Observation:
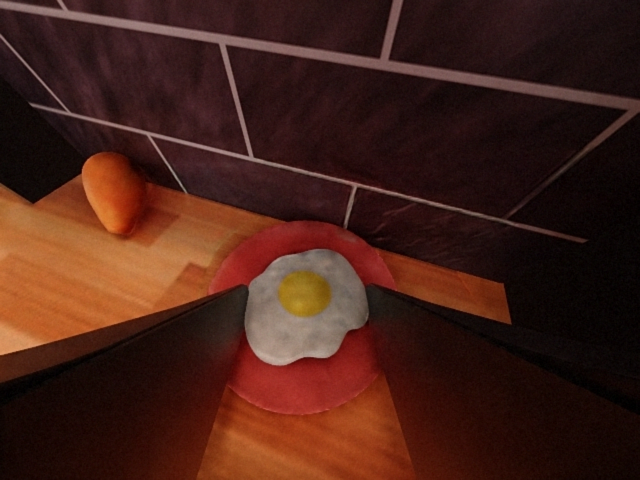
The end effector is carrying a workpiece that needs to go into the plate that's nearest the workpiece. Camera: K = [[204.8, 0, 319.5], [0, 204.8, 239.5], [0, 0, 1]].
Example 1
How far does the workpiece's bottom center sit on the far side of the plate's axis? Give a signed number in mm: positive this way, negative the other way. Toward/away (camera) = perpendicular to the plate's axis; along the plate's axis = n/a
-4.0
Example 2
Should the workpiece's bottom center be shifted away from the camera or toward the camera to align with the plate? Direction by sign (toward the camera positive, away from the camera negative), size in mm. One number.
-4.0
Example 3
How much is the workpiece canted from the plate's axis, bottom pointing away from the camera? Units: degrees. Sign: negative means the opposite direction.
-8
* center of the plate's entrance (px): (306, 293)
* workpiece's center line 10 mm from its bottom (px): (305, 288)
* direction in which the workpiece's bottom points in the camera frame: [-0.04, 0.67, 0.74]
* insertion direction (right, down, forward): [-0.04, 0.56, 0.83]
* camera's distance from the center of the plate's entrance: 10.8 cm
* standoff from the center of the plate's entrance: 4.6 mm
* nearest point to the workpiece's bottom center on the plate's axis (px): (306, 290)
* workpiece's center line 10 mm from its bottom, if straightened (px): (305, 291)
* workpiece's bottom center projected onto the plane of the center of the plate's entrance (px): (306, 301)
